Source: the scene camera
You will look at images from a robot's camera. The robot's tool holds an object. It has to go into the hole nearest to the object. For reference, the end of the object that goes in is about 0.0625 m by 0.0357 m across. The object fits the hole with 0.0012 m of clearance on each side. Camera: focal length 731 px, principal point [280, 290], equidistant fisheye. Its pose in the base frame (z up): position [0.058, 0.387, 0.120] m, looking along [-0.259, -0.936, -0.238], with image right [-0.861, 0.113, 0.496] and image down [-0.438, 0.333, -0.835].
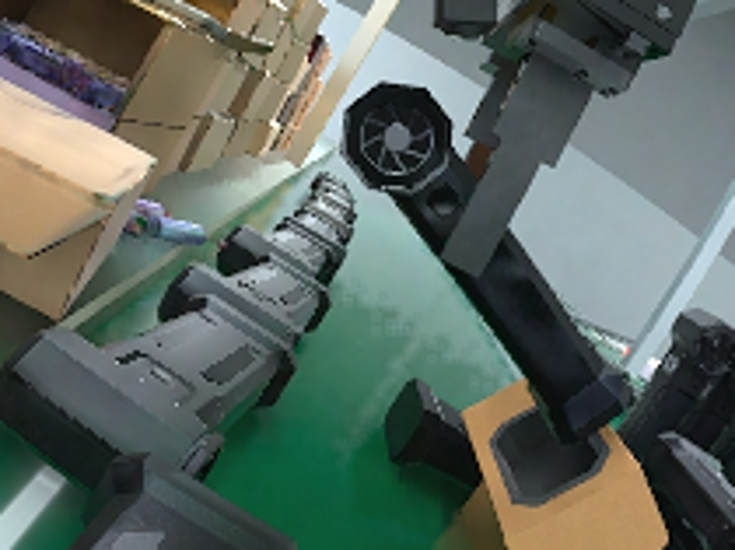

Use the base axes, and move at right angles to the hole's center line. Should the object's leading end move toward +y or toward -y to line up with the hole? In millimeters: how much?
Unclear from this view: somewhere between 2 mm +y and 15 mm +y. I'd look again from closer, or from another side.
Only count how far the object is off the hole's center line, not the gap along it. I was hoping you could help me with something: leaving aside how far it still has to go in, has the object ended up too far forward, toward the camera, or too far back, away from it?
back
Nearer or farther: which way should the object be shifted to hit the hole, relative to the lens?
Nearer
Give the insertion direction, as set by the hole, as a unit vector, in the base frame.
[-0.86, 0.18, -0.48]
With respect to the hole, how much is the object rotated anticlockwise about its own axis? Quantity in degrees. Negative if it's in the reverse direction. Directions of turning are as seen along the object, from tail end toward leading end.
0
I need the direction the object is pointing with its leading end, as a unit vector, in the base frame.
[-0.90, 0.24, -0.36]
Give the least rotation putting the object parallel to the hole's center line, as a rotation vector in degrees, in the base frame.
[-3, -7, 3]
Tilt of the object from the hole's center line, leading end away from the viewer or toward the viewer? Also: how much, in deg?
toward, 3°
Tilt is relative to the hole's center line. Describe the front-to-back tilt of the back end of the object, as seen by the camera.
Leaning away from the camera
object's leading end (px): [582, 399]
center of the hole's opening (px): [545, 446]
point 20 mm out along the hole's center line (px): [526, 409]
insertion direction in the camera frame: [0.52, 0.84, 0.17]
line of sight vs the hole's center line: 59°
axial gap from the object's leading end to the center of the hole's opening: 6 mm
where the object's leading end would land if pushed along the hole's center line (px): [587, 410]
